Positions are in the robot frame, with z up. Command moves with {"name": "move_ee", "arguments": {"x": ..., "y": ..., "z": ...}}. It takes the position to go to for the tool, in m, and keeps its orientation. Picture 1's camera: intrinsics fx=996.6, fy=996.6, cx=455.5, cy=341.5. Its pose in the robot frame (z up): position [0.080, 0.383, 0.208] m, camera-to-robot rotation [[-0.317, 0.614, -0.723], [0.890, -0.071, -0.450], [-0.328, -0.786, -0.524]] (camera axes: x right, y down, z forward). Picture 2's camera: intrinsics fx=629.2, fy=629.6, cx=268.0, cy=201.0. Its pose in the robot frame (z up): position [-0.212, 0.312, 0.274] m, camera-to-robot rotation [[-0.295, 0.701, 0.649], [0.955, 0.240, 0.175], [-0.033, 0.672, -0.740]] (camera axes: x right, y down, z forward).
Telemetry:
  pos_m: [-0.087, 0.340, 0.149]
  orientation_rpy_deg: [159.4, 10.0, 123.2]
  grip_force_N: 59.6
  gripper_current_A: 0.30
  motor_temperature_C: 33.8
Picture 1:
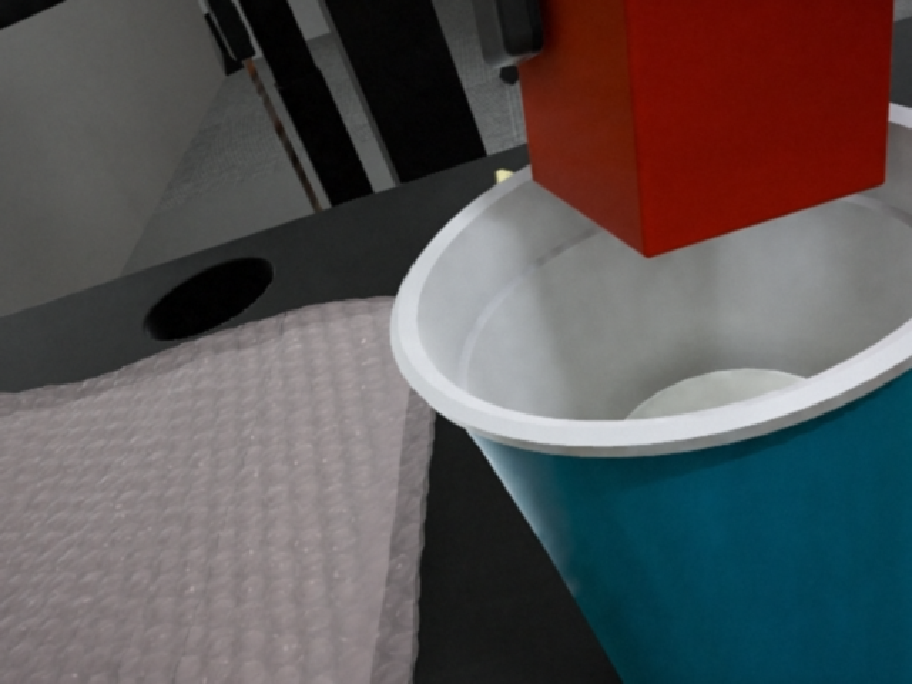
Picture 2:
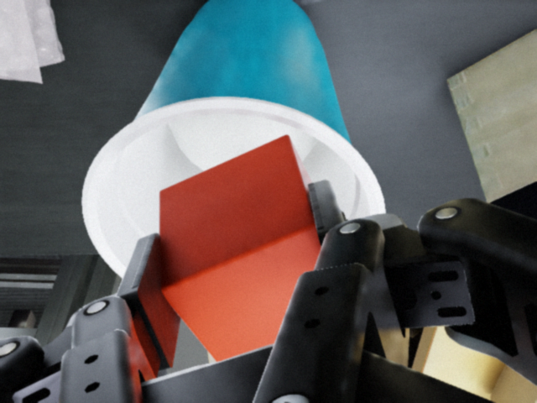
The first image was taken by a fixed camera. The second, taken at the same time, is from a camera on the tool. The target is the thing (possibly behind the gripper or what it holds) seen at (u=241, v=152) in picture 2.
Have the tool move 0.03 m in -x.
{"name": "move_ee", "arguments": {"x": -0.117, "y": 0.340, "z": 0.149}}
